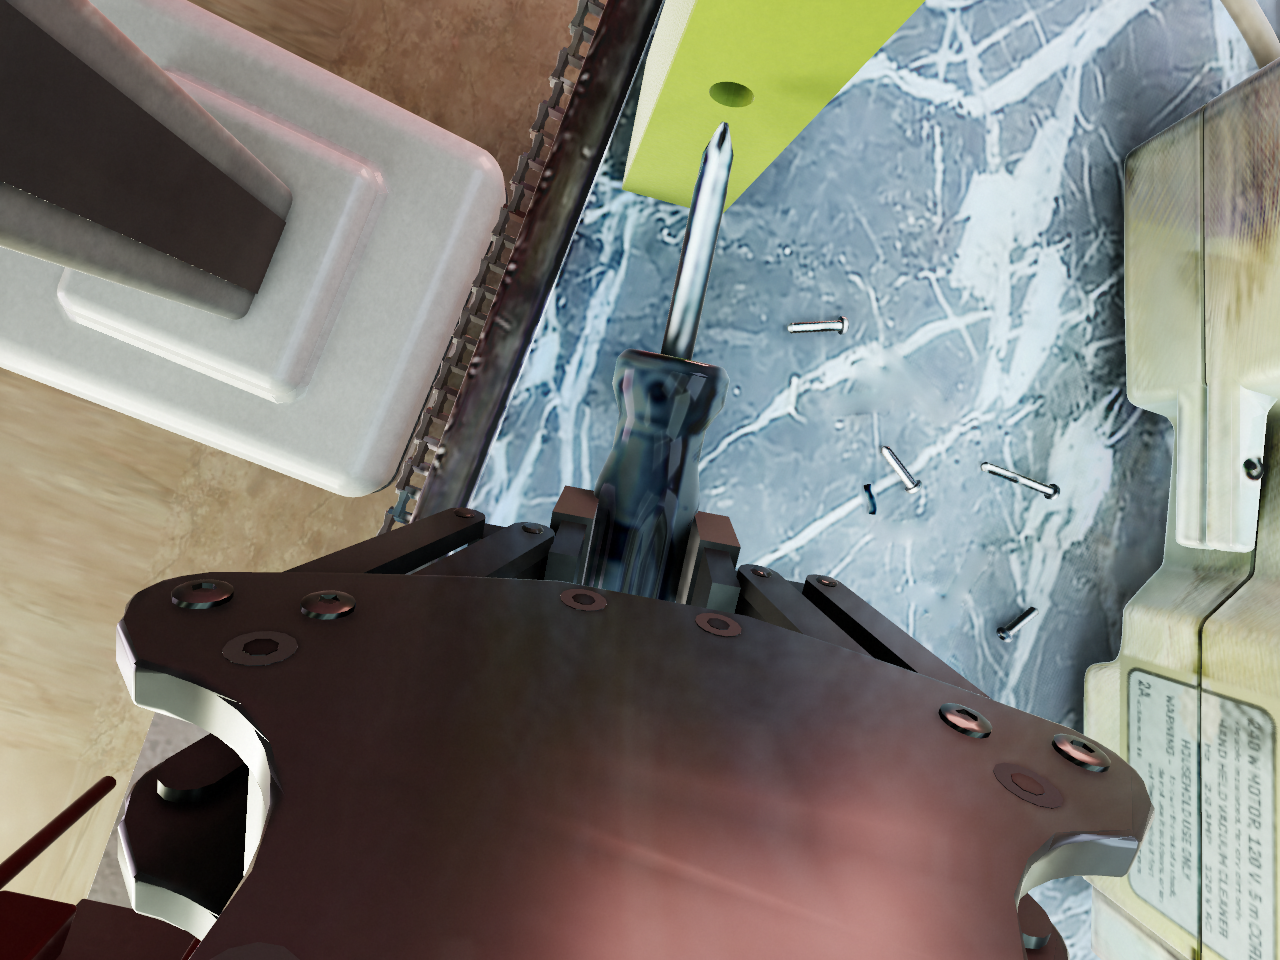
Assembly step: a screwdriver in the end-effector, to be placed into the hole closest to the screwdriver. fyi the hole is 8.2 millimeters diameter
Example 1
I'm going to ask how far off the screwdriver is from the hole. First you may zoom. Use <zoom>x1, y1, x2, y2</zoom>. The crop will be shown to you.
<zoom>550, 0, 890, 340</zoom>
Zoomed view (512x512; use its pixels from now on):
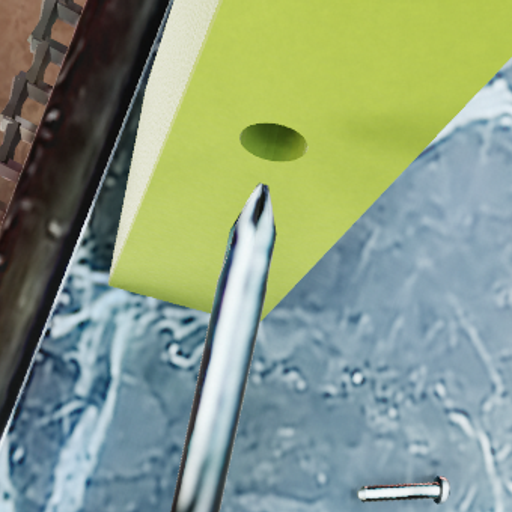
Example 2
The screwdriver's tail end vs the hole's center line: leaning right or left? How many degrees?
0°
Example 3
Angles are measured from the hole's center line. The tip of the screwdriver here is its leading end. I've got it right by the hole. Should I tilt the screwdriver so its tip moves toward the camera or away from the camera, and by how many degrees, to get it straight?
Tip away from the camera, 7°
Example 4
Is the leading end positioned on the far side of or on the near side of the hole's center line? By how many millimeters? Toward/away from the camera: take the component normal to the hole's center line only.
Near side, 4.2 mm
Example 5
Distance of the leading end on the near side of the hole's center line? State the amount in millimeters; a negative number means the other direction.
4.2
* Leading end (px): [262, 185]
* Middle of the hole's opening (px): [273, 142]
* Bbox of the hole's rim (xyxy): [239, 122, 307, 161]
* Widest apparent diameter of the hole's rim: 70 px
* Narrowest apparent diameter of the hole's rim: 37 px
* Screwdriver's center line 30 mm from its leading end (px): [207, 453]
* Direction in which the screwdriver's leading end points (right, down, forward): [0.20, -0.96, -0.18]
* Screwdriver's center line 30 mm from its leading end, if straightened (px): [208, 449]
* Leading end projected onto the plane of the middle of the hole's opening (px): [275, 122]
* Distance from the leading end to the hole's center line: 4.2 mm
